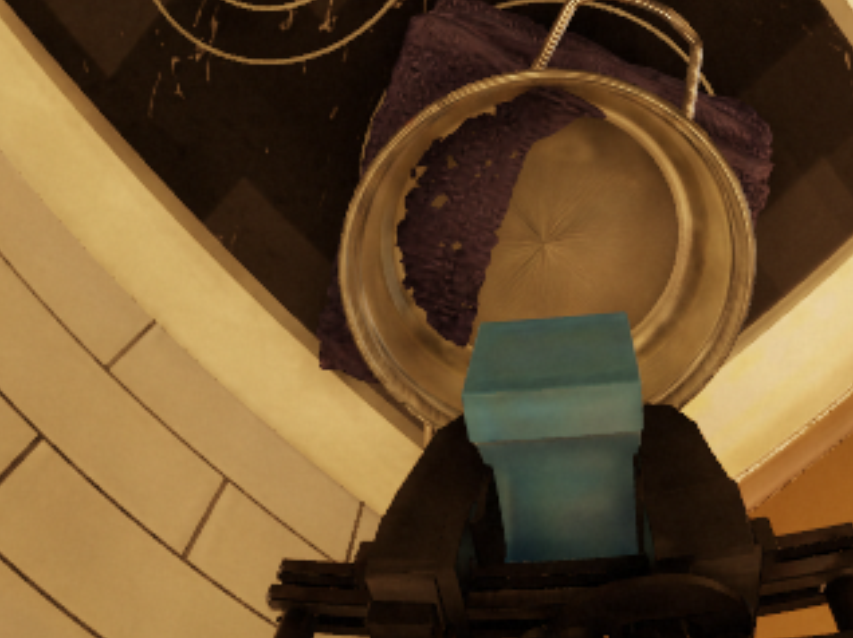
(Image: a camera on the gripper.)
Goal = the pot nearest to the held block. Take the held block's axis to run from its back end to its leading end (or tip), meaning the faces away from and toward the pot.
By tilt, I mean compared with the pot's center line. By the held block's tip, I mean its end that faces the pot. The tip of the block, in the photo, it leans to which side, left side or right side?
right

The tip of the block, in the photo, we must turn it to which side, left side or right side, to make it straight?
left

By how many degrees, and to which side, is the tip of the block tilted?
4° to the right

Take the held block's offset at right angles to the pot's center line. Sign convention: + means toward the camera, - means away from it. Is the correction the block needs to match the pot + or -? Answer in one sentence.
The correction is +.

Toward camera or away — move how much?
27 mm toward the camera.
